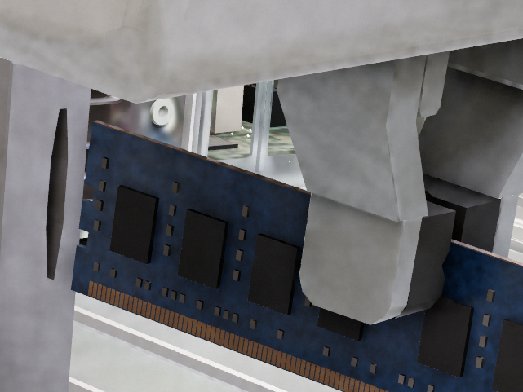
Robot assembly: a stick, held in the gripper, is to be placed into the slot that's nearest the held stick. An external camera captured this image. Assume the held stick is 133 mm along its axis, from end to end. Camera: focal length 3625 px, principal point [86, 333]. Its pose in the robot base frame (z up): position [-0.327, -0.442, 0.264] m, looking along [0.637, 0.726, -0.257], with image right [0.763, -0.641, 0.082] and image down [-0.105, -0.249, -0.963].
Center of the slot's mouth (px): [56, 195]
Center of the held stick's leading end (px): [83, 205]
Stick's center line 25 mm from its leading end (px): [197, 245]
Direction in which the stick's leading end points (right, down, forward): [-0.75, -0.29, 0.59]
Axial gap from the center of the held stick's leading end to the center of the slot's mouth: 12.1 mm
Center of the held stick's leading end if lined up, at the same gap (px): [100, 210]
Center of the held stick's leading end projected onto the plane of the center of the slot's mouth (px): [40, 189]
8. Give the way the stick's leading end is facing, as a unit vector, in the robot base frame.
[-0.16, 0.98, 0.06]
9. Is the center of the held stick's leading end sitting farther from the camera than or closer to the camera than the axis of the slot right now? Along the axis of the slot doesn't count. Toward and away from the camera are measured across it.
Closer
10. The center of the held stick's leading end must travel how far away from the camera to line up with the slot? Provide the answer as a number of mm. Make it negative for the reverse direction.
3.9
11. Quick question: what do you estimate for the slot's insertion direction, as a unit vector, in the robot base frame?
[0.02, 1.00, 0.00]
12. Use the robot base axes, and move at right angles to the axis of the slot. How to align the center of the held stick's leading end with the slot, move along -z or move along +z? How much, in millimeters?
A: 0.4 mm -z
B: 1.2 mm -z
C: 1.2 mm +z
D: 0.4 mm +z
B
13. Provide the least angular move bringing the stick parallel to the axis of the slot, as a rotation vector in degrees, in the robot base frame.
[-4, 0, -11]
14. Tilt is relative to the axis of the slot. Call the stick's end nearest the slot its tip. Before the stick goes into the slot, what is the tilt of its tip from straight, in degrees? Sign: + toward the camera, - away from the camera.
+11.5°
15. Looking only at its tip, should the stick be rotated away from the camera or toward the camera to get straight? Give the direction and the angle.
Away from the camera, 11.5°
